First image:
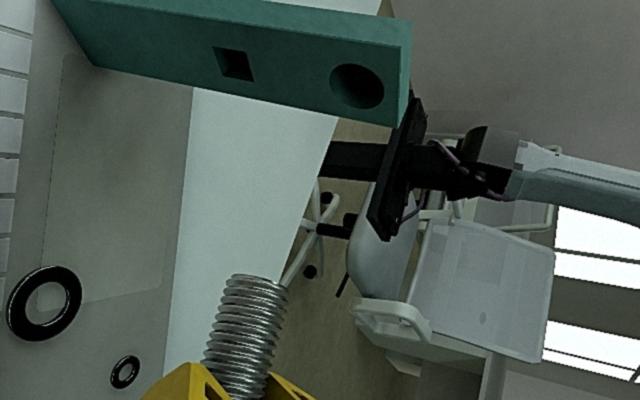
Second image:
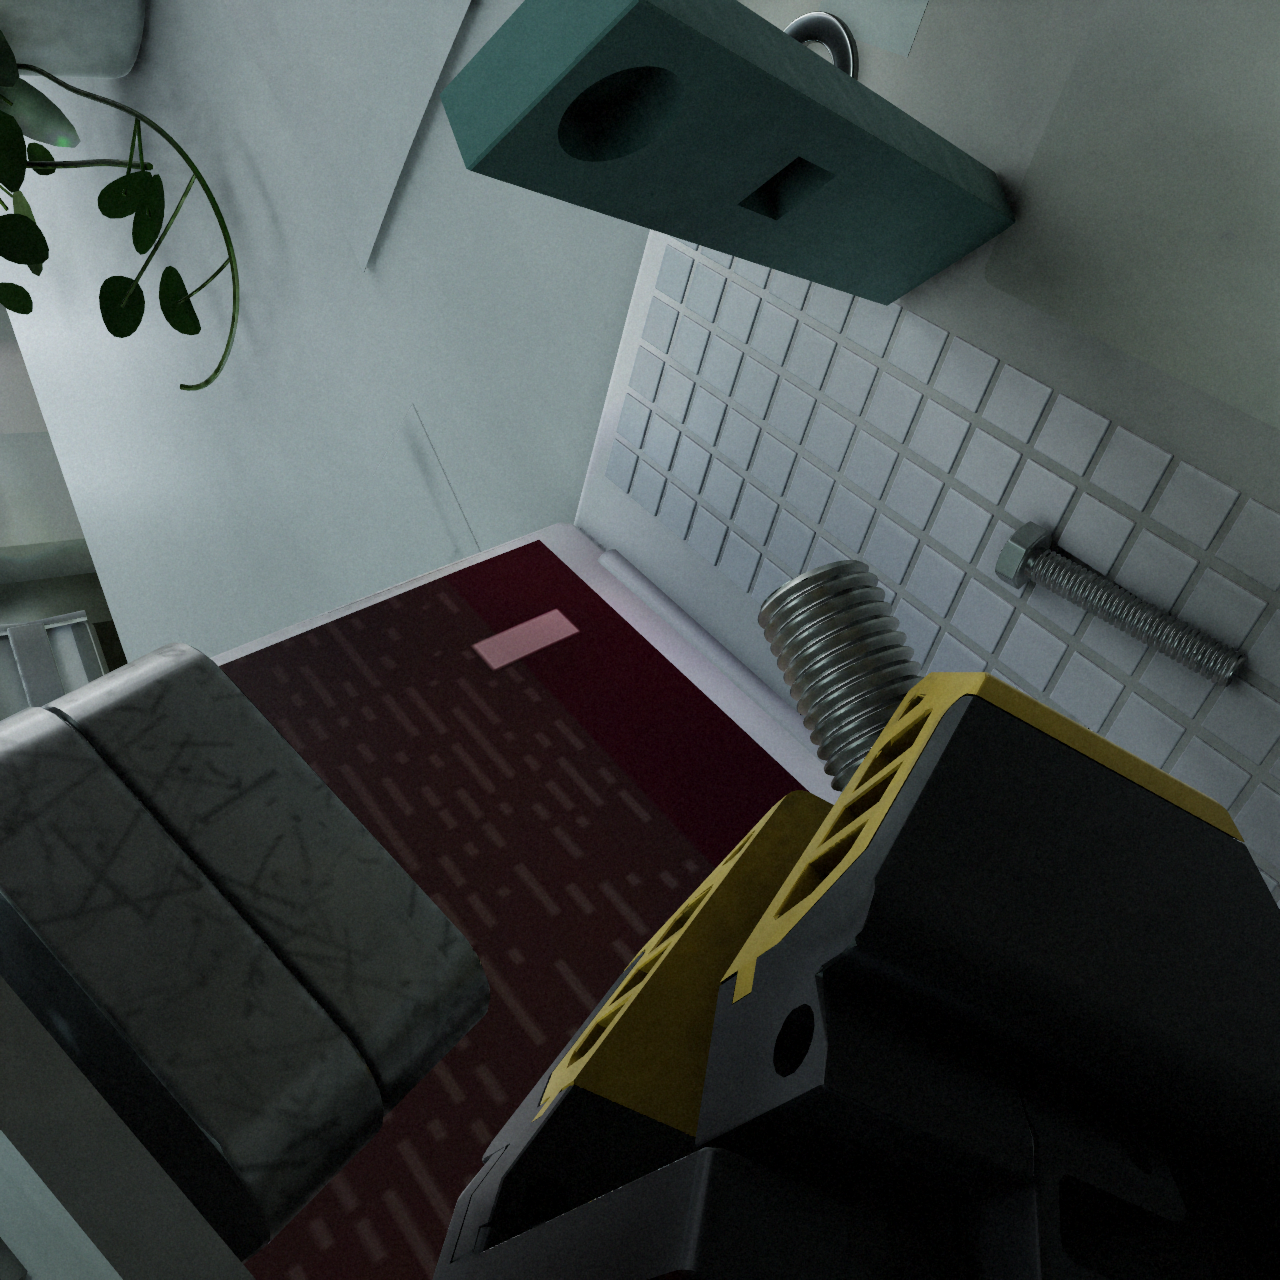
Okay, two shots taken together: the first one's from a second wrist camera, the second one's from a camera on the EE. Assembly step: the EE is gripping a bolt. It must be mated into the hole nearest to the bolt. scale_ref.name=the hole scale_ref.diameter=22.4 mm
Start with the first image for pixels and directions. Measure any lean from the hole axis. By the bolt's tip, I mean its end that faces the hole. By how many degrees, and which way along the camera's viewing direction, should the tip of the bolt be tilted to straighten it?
5° away from the camera
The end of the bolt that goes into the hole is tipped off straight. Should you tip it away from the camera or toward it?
away
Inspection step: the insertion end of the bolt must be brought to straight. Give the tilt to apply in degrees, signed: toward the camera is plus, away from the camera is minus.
-5°
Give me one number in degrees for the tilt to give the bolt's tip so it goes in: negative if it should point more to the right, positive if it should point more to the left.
-10°
